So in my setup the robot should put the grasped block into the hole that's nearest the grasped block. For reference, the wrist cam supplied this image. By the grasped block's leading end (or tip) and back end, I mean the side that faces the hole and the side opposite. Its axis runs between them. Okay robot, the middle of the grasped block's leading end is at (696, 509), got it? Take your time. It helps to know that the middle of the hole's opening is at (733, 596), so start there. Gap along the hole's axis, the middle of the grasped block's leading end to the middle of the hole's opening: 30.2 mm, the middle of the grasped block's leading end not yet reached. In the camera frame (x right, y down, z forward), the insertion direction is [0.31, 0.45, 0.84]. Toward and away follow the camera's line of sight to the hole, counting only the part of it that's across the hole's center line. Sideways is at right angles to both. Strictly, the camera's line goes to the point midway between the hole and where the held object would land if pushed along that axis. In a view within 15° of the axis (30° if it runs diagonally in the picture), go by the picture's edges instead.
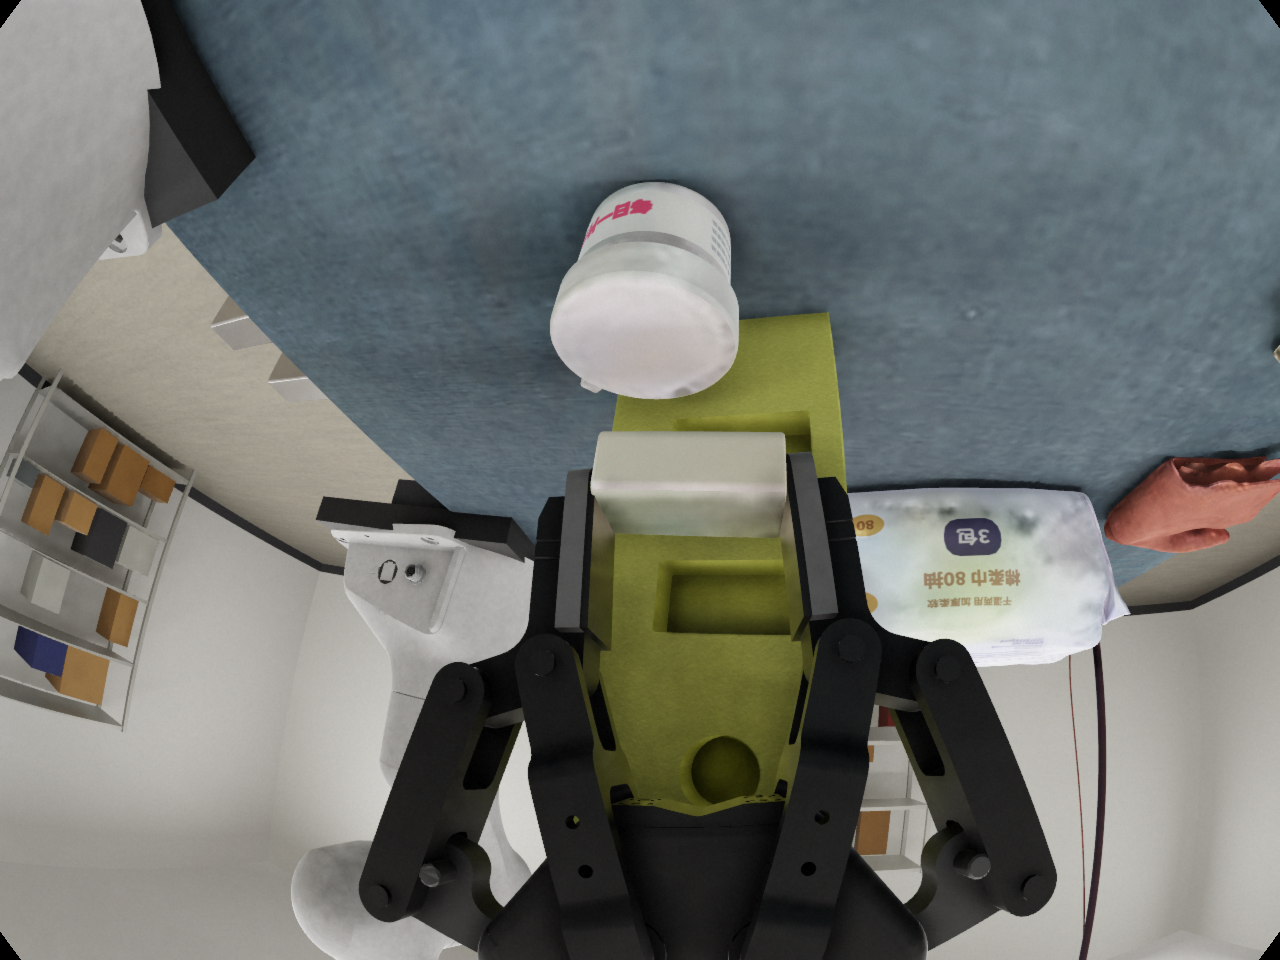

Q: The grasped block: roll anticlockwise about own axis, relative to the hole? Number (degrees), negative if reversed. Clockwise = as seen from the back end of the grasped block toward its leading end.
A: 1

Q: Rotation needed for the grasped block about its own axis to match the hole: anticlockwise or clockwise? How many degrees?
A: Clockwise, 1°

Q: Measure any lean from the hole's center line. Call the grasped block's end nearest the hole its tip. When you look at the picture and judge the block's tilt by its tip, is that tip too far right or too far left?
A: The tip is too far left.

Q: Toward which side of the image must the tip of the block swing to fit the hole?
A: Right

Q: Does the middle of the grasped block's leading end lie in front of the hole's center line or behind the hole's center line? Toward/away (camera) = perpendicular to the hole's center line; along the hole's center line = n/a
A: Behind

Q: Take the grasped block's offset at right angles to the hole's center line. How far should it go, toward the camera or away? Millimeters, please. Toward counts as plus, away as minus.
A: +15.1 mm
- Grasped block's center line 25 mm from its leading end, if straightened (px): (670, 461)
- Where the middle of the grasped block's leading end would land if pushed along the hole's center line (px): (718, 549)
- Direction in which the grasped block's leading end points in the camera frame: [0.16, 0.47, 0.87]

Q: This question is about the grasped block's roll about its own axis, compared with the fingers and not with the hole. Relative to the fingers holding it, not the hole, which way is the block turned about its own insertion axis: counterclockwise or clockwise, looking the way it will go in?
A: Clockwise

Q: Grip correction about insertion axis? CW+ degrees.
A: -6°
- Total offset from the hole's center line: 15.4 mm
